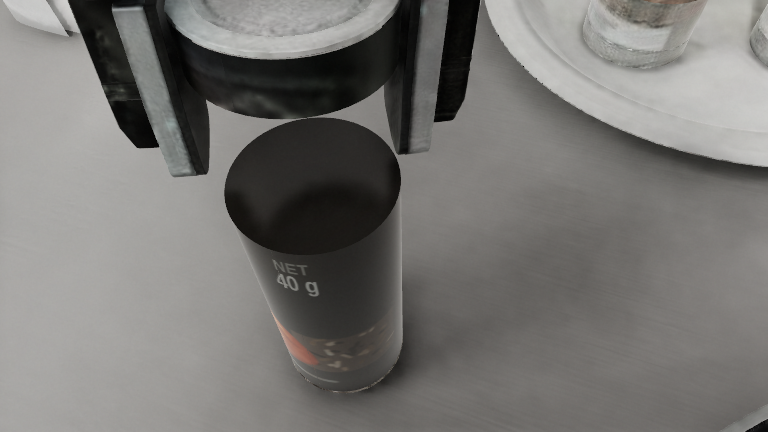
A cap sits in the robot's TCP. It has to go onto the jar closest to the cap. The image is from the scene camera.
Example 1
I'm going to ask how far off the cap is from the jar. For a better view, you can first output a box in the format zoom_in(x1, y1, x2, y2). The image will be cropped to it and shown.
zoom_in(80, 0, 500, 420)
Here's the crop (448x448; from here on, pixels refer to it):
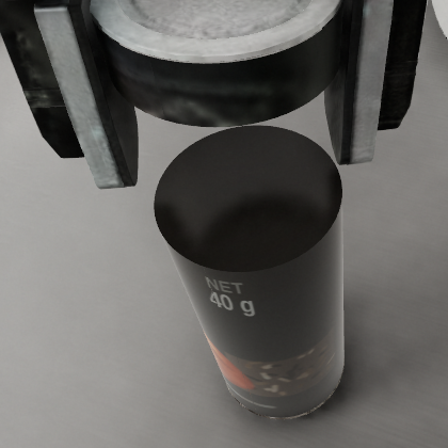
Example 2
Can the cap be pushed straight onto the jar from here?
No. Tilt the cap's top 3° to the left and 3° toward the viewer, pivoting on its bottom. Shift the cap 1.3 mm to the left and 5.0 mm toward the viewer. Then push it straight on.
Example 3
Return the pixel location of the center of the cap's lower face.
(226, 49)
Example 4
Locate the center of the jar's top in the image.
(248, 192)
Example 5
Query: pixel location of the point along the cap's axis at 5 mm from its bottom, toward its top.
(223, 23)
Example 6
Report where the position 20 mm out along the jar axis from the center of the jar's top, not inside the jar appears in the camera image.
(234, 124)
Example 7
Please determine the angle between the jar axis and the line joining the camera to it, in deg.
40°
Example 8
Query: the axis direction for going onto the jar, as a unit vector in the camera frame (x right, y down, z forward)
[0.03, 0.58, 0.81]
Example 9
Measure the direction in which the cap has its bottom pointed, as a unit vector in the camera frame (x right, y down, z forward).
[-0.01, 0.62, 0.78]
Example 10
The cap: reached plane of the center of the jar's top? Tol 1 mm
no
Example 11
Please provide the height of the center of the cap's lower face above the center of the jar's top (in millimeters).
33.0 mm
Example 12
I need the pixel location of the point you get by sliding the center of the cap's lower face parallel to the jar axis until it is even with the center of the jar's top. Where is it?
(250, 173)
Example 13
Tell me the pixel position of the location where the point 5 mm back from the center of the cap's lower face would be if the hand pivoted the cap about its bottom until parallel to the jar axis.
(221, 24)
